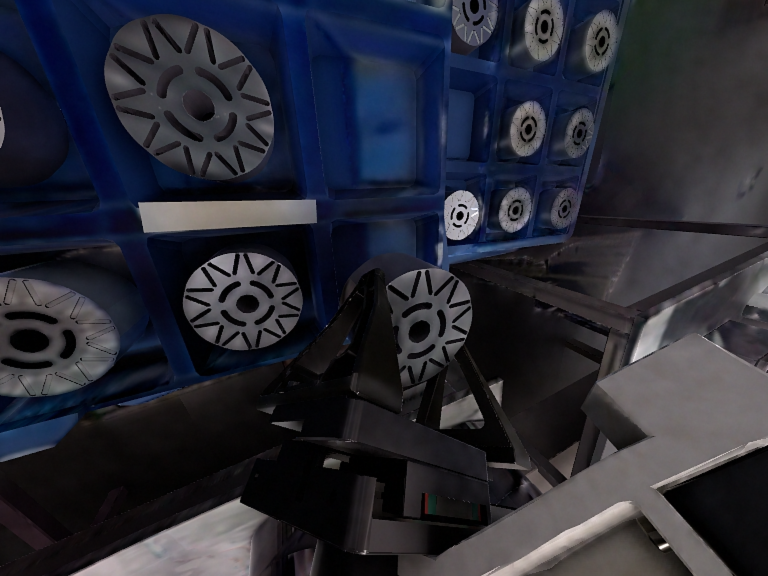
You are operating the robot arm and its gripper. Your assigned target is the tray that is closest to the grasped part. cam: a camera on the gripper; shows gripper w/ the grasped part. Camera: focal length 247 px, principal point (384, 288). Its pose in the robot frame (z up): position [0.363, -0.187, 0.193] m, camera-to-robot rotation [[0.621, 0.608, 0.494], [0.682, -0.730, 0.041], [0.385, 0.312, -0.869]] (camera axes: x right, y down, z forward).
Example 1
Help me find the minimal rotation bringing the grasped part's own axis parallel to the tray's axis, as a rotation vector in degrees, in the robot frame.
[-1, -1, 0]
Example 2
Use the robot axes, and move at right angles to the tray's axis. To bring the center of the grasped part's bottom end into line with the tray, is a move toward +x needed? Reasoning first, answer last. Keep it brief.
Move to the right ≈ 22.5 mm, along [0.67, 0.74, 0.00]
Move toward the bottom of the picture ≈ -3.8 mm, along [0.74, -0.67, 0.00]
x: 22.5 × 0.67 + -3.8 × 0.74 = 12.3 mm
=> Yes
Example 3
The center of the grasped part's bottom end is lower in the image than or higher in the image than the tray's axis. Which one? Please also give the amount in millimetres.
3.8 mm lower
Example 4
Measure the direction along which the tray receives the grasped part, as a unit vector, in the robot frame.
[0.00, 0.00, -1.00]
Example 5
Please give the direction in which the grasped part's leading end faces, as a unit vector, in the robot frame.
[-0.01, 0.01, -1.00]
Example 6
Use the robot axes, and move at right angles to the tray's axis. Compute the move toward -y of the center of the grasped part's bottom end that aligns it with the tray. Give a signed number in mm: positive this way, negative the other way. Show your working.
Move to the right ≈ 22.5 mm, along [0.67, 0.74, 0.00]
Move toward the bottom of the picture ≈ -3.8 mm, along [0.74, -0.67, 0.00]
y: 22.5 × 0.74 + -3.8 × -0.67 = 19.2 mm
=> -19.2
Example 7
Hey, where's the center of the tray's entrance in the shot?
(391, 276)
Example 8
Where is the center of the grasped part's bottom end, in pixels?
(390, 304)
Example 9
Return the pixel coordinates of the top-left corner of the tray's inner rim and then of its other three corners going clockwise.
(328, 219), (439, 210), (436, 317), (343, 341)
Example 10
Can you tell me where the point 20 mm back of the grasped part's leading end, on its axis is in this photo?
(403, 316)
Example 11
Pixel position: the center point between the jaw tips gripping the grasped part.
(416, 308)
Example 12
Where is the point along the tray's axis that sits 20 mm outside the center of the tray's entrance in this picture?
(400, 283)
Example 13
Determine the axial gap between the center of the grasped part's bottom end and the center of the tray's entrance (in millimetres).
49.0
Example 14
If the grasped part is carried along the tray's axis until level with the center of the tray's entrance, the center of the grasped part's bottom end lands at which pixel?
(367, 283)
